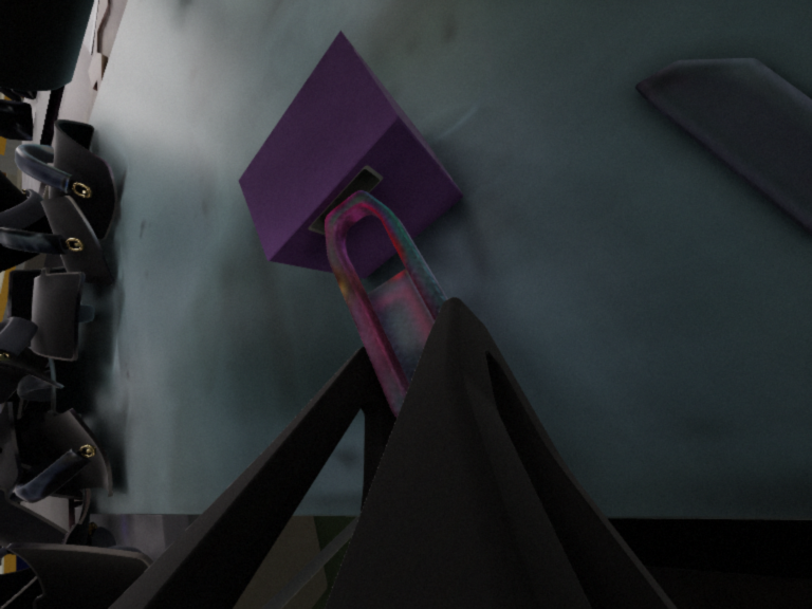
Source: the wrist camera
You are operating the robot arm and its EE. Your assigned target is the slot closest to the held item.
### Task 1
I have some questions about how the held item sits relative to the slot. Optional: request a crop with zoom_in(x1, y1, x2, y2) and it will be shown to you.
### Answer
zoom_in(190, 120, 510, 440)
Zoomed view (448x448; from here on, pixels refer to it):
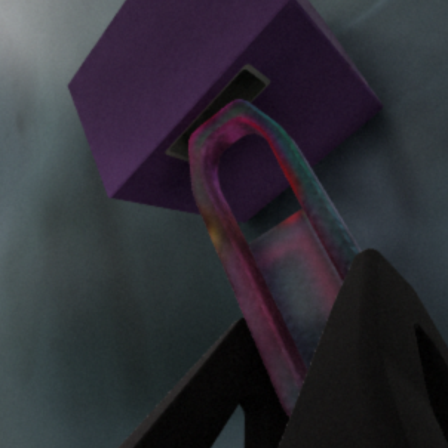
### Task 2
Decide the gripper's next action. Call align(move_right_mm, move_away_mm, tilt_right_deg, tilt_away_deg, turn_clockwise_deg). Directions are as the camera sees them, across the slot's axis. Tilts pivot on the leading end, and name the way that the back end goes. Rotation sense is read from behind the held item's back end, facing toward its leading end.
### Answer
align(-0.4, -0.3, 0, 0, -11)
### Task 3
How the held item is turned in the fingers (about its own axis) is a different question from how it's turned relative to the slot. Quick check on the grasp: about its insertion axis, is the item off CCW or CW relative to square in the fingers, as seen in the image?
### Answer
CW
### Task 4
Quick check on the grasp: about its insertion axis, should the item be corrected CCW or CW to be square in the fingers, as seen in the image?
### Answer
CCW
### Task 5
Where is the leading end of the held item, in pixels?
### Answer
(219, 122)
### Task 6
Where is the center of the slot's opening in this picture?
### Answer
(216, 118)
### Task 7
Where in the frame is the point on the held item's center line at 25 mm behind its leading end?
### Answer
(262, 204)
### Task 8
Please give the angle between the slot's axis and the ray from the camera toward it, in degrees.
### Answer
49
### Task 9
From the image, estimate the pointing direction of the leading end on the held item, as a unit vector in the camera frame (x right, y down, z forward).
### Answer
[-0.44, -0.85, 0.30]
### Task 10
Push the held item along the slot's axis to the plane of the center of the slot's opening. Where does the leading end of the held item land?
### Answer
(218, 118)
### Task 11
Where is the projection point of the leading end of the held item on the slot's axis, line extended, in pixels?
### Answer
(218, 122)
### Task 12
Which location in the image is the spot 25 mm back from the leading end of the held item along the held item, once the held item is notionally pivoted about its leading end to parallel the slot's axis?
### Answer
(262, 205)
